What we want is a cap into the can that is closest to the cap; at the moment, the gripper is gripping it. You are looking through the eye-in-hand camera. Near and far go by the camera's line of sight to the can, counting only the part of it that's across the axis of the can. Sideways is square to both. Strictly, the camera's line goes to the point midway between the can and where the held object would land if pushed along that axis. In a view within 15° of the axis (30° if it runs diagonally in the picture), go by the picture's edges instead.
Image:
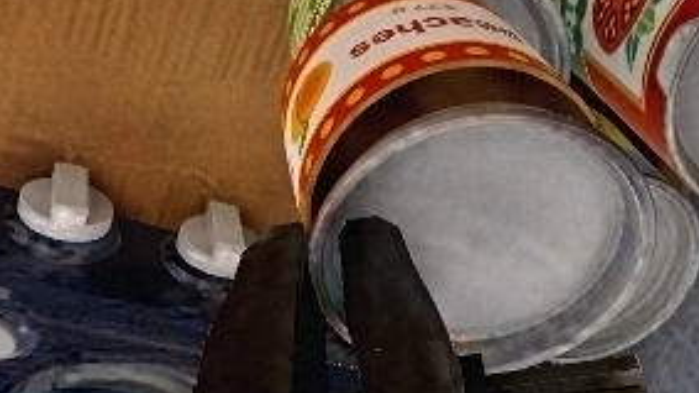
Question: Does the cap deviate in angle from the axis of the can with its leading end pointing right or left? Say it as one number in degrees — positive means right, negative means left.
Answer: +9
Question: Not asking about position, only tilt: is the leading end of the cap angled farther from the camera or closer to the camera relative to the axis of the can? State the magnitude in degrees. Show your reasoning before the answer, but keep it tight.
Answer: Leading end at (474,232)
10 mm back along its center line: (482,265)
If it were straight, that would be at (488,258)
The difference has a component of 3.4 px farther from the camera
At about 4.2 px/mm, that's 3.4 / 4.2 = 0.8 mm
Its rear end leans asin(0.8 / 10) = 5° that way, so its leading end points closer to the camera
=> Closer, 5 deg
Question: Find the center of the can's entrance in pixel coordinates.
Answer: (459,209)
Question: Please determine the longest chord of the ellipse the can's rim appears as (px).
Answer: 306 px
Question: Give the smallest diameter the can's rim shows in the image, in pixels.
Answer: 253 px
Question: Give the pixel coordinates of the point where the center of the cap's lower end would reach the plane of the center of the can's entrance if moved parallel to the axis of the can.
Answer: (462,210)
